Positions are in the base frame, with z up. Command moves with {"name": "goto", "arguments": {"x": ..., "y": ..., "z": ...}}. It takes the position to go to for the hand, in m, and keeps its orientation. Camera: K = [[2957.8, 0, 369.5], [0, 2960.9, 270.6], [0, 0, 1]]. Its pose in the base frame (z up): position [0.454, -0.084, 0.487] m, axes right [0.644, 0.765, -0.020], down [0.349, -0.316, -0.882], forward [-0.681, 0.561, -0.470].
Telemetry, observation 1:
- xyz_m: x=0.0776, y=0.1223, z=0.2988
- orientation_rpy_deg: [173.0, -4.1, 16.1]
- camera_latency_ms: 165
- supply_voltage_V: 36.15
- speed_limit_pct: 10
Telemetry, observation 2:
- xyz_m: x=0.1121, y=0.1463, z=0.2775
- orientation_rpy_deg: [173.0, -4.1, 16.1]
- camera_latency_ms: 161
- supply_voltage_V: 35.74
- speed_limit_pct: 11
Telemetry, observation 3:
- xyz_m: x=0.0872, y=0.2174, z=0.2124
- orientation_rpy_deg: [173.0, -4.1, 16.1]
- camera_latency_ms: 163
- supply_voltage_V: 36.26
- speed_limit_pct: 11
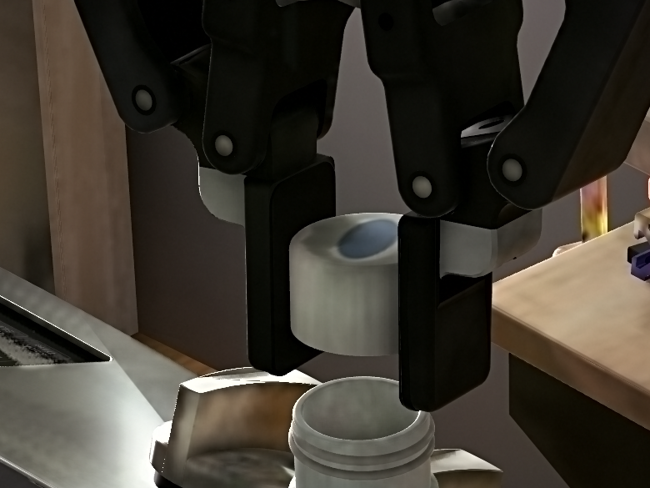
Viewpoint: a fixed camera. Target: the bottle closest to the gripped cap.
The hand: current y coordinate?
0.2174 m

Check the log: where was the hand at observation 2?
x=0.1121, y=0.1463, z=0.2775
